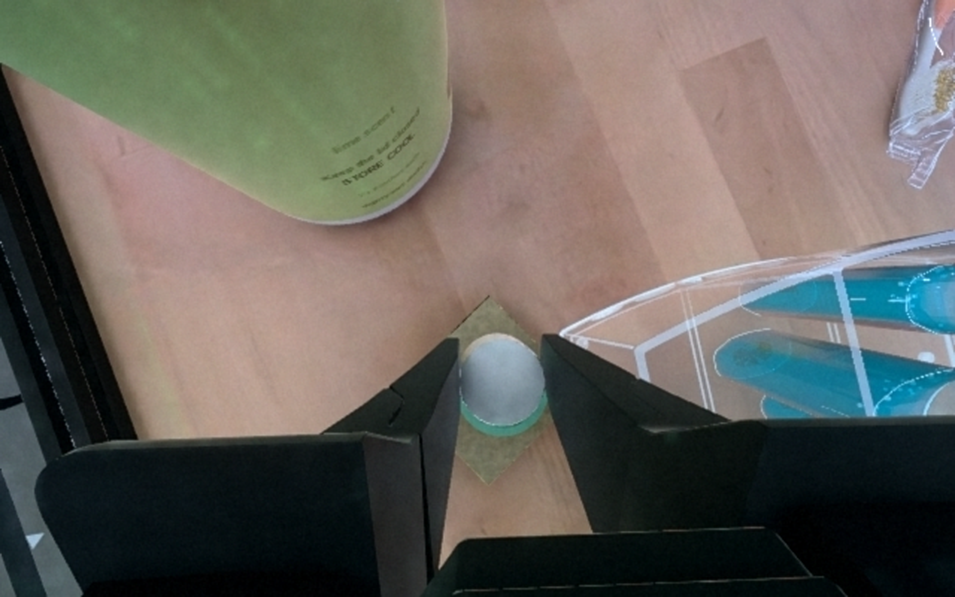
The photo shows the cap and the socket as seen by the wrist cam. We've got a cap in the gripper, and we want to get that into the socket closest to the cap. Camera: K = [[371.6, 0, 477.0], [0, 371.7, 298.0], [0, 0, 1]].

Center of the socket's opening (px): x=502, y=389
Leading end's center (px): x=497, y=371
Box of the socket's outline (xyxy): [464, 351, 540, 428]
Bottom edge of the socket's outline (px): x=502, y=428
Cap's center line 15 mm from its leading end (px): x=501, y=380
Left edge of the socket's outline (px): x=464, y=389
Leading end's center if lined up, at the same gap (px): x=510, y=407
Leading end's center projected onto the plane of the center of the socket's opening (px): x=491, y=360
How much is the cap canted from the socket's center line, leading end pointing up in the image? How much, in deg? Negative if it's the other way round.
0
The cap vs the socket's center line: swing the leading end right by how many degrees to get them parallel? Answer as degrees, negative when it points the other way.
0
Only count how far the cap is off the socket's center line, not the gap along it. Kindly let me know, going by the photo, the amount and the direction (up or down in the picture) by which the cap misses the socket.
Up, 10.7 mm
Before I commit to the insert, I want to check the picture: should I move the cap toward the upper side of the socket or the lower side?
Move it toward the lower side in the picture.
